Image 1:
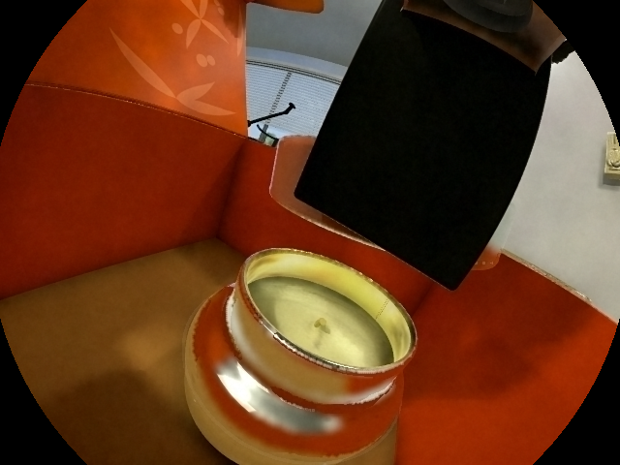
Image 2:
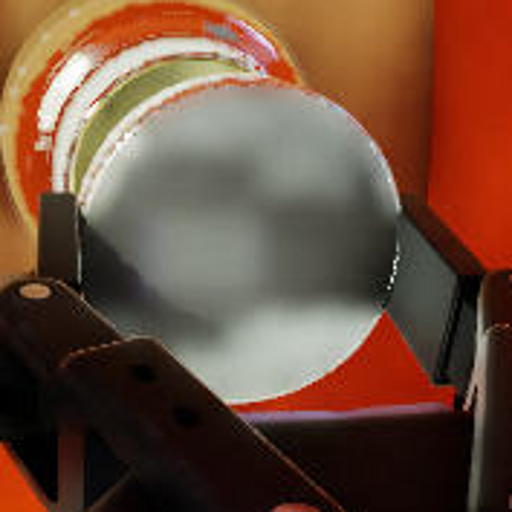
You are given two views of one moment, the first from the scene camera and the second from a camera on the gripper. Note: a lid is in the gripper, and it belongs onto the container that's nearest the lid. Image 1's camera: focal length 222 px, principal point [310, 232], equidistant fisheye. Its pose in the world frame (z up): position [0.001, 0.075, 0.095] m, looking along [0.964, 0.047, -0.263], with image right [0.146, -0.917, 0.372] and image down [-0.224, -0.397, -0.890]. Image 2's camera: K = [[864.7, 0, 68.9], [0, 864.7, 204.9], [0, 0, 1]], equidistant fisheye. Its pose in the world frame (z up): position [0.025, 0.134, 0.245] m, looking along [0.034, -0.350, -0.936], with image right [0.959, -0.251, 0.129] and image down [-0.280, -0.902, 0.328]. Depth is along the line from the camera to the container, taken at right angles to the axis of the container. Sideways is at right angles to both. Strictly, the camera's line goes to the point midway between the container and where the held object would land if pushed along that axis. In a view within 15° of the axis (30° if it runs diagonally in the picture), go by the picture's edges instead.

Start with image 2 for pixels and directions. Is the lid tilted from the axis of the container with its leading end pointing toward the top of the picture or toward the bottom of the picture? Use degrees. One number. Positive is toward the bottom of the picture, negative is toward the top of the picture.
8.1
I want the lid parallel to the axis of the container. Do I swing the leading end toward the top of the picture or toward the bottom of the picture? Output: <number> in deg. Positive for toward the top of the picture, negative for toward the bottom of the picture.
8.1
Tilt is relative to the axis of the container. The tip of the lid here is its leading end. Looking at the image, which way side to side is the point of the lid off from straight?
Right
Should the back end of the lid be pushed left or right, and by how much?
Right, 7.6°
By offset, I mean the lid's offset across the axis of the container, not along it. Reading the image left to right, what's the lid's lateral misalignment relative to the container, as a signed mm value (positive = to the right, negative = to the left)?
+1.2 mm
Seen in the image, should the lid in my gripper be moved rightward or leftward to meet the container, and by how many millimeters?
Leftward, 1.2 mm
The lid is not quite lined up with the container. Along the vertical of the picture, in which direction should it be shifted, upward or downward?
Upward
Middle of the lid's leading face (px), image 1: [387, 212]
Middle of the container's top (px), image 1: [336, 294]
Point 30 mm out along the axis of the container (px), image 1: [381, 202]
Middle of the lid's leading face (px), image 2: [233, 232]
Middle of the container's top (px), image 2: [192, 178]
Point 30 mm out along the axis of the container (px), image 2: [231, 224]
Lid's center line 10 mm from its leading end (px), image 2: [243, 244]
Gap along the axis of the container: 0.0281 m
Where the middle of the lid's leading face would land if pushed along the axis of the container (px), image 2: [196, 189]
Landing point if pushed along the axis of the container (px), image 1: [344, 296]
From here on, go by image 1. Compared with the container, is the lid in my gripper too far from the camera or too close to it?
It's too far from the camera.
